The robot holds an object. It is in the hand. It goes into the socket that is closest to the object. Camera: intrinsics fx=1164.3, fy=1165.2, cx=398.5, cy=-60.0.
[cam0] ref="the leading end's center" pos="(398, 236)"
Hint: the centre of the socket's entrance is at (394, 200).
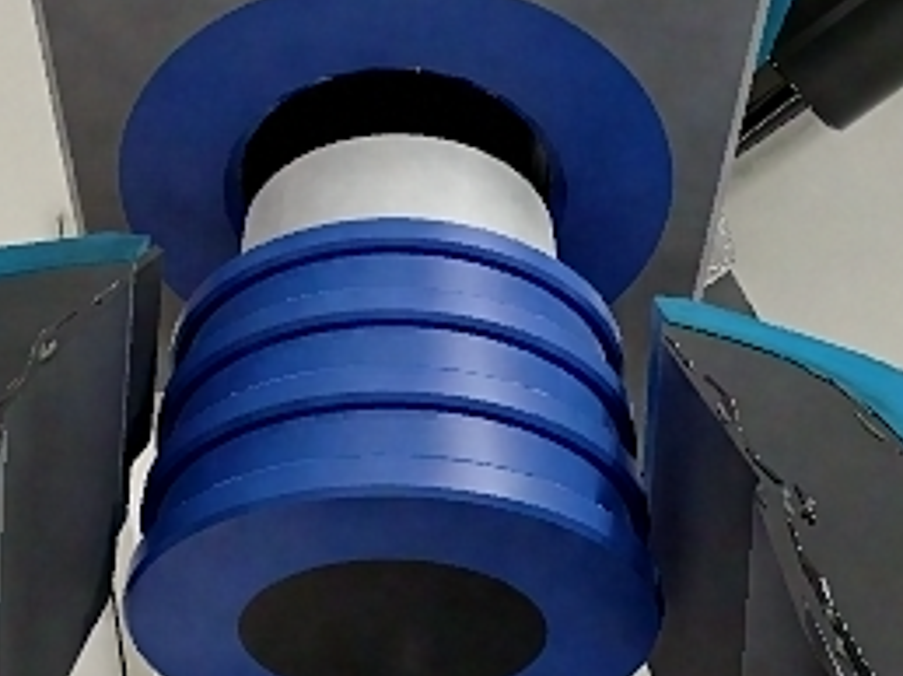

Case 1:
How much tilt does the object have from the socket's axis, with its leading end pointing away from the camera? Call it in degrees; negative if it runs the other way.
-2.8
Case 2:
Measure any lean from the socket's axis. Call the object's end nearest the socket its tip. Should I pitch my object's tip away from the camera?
Yes.
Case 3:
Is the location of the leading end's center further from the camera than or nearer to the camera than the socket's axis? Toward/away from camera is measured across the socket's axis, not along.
Further
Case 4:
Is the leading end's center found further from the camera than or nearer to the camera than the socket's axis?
Further
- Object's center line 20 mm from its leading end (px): (396, 411)
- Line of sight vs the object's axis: 50.2°
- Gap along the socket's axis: 2.7 mm
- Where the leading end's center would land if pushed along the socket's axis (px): (399, 217)
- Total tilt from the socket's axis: 2.8°
